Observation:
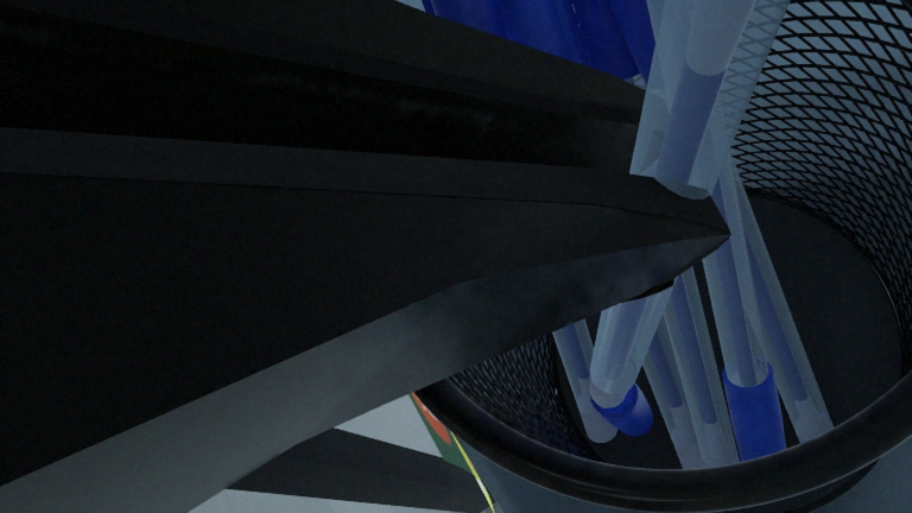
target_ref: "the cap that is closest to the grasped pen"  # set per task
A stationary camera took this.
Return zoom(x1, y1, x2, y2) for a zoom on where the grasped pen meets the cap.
zoom(520, 360, 640, 480)
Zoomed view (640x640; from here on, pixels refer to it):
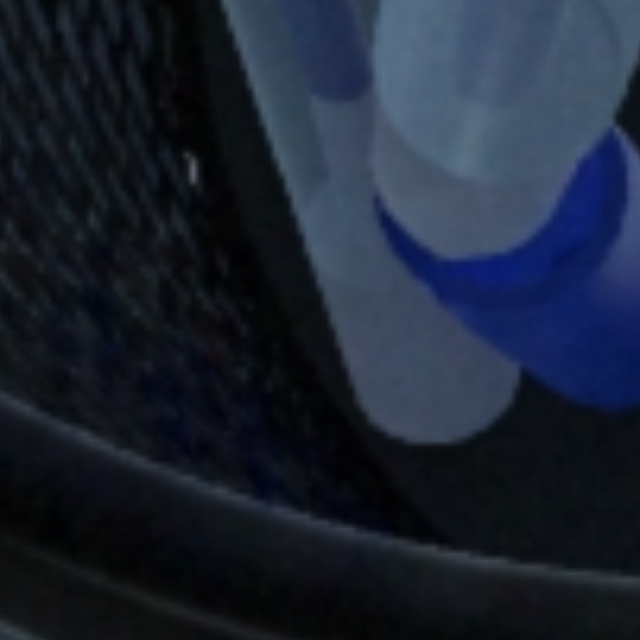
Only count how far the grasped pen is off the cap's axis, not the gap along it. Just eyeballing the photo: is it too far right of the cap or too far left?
It's too far left.
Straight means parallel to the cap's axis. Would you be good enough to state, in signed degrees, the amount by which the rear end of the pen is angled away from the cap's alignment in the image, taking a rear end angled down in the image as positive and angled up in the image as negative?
-4.3°
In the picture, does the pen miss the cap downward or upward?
It misses downward in the picture.
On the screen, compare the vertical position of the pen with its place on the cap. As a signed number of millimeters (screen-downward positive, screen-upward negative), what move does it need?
-3 mm
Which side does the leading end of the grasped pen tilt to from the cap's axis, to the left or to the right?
left
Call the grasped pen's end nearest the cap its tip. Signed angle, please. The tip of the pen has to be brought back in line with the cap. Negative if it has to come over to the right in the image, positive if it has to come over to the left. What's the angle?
-13.1°
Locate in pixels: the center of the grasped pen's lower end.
(440, 252)
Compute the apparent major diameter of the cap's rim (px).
209 px
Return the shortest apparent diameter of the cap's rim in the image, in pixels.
202 px
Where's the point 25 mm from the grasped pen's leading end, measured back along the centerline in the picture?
(498, 62)
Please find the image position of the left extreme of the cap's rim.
(395, 187)
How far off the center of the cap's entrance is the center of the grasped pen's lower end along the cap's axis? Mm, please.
Hard to tell from nearly end-on: probably 1 to 18 mm. A look from the side would settle it.
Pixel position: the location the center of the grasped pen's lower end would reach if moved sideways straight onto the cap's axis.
(485, 166)
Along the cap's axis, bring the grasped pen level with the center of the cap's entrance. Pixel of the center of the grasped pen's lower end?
(455, 265)
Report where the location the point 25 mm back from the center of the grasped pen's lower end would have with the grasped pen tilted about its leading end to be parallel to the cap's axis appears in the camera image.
(312, 131)
